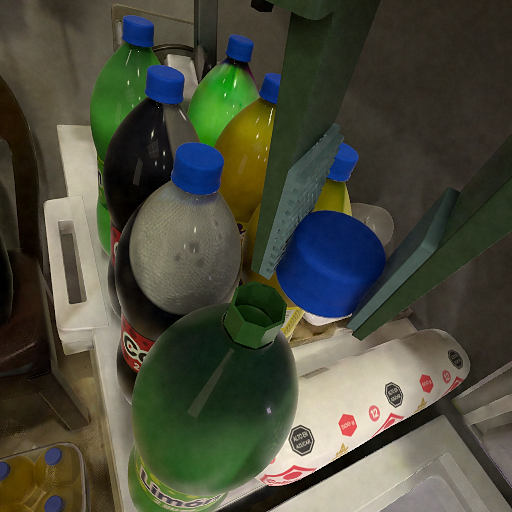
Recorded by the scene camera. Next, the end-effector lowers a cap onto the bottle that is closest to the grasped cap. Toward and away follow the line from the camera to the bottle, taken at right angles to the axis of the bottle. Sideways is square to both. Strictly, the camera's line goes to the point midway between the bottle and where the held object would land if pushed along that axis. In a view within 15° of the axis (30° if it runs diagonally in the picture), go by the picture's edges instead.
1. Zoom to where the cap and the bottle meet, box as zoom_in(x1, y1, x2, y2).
zoom_in(180, 150, 440, 410)
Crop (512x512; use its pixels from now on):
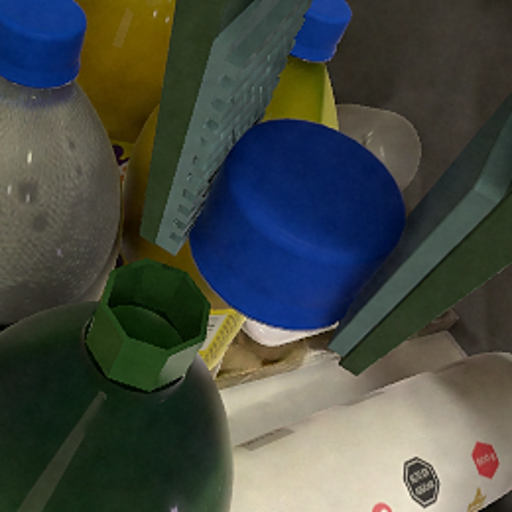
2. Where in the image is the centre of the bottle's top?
[157, 304]
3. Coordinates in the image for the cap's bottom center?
[276, 251]
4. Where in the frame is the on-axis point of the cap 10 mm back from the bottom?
[298, 214]
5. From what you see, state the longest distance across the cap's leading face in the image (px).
185
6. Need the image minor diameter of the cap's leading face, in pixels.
133
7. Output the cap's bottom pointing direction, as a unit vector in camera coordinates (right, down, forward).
[-0.22, 0.63, 0.74]
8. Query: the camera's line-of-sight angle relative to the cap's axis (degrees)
43
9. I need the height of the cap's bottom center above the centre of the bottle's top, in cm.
3.44
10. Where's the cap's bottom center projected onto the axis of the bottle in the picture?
[210, 195]
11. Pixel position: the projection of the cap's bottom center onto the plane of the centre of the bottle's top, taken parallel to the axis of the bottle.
[210, 355]
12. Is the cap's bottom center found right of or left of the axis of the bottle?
right
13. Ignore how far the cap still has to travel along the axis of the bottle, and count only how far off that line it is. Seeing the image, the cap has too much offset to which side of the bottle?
The right
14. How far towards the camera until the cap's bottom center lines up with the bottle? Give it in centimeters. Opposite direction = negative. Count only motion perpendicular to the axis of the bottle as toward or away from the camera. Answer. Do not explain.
-0.45
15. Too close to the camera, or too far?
Too close.
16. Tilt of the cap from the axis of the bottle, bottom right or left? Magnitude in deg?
1 degree right
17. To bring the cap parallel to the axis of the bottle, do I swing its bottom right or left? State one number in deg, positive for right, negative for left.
-1
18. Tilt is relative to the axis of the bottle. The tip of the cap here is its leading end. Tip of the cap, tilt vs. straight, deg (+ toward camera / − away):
-5°
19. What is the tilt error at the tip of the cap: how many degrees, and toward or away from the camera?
5° away from the camera
